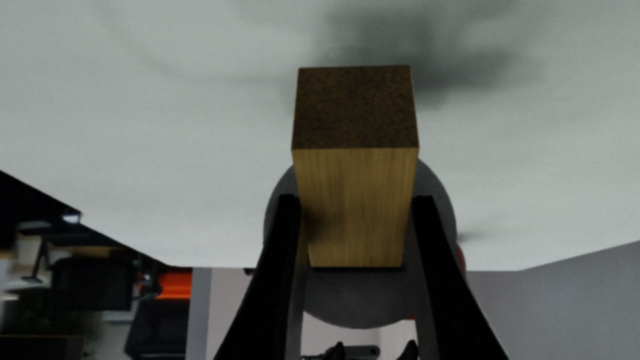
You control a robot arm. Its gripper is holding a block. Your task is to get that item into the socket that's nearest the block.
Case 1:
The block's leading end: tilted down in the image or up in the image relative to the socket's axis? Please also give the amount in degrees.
20 deg down

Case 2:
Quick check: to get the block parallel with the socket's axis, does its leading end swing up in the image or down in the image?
Up

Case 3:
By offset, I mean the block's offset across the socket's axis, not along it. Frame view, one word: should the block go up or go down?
up

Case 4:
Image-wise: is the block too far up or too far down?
Too far down
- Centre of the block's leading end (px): (355, 229)
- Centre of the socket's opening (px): (358, 228)
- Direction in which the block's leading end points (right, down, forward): [0.06, 0.59, 0.80]

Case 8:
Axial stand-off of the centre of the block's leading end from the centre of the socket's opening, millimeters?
Can't tell exactly when looking along the axis: about 0 to 14 mm. A side view would help.
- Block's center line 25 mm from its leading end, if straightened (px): (355, 213)
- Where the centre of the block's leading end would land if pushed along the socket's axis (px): (355, 233)
